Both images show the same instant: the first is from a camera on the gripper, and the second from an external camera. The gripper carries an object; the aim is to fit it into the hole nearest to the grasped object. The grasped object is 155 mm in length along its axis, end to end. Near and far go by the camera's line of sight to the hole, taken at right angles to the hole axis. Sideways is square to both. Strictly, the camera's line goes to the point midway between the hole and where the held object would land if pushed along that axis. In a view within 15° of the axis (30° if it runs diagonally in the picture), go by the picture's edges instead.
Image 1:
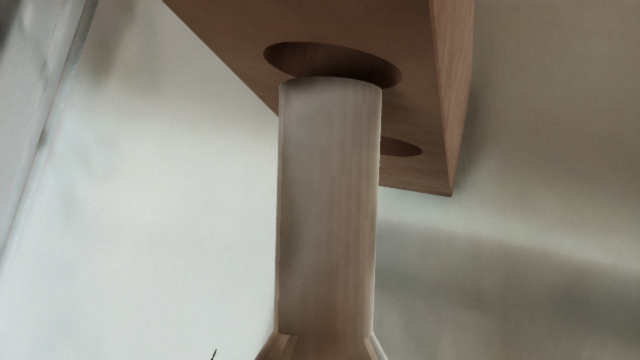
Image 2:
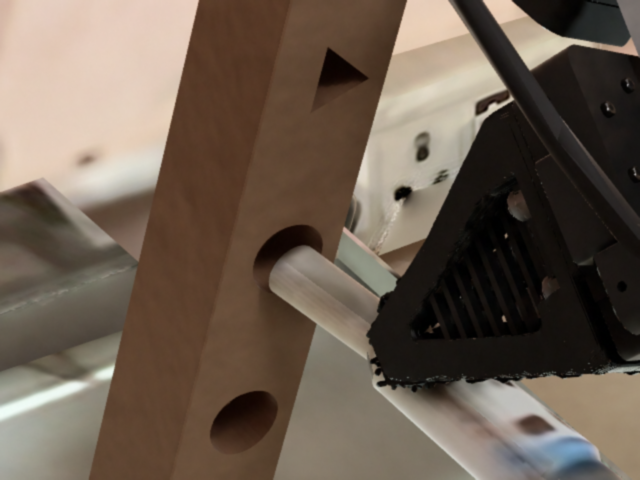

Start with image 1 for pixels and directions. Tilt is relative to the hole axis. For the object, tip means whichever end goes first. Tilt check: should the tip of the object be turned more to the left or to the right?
right
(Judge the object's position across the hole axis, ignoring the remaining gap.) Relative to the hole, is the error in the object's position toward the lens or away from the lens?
Away from the lens
